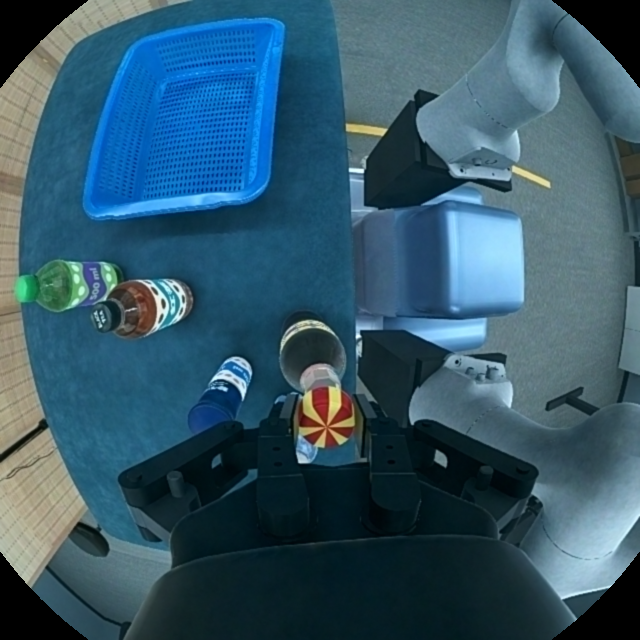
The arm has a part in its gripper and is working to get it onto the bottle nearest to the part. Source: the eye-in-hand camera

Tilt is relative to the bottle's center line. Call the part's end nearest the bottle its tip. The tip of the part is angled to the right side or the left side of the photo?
It is angled to the right side.
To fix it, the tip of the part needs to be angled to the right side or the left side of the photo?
It needs to be angled to the left side.
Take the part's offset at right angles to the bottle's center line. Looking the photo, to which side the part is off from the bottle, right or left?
Left
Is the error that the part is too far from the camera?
No
